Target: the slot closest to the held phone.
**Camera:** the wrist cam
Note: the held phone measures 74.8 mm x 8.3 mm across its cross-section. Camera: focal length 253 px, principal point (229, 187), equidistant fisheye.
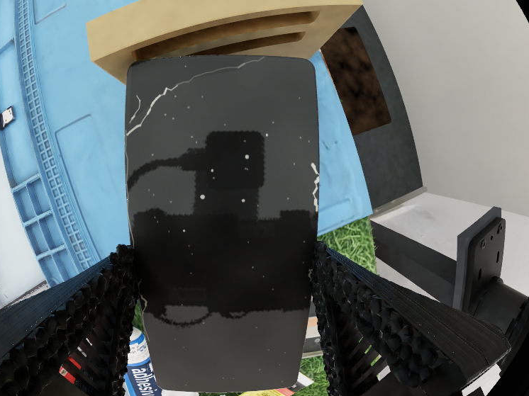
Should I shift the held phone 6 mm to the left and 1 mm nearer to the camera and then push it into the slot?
No. That move goes the wrong way. Tilt the held phone's rear end 14 deg to the right and 3 deg further from the camera, pivoting on its leading end. Shift the held phone 6 mm to the right and 1 mm nearer to the camera. Then guide it straight in.

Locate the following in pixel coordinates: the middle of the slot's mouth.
(228, 30)

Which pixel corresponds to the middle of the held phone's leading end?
(220, 57)

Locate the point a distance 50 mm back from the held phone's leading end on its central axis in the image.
(222, 184)

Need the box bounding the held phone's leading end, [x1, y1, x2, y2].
[132, 53, 307, 66]

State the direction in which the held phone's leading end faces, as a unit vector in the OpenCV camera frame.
[-0.01, -1.00, -0.10]

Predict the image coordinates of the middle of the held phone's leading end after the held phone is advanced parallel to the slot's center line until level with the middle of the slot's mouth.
(214, 35)

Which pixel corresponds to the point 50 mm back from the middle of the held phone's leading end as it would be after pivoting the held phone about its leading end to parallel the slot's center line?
(255, 179)
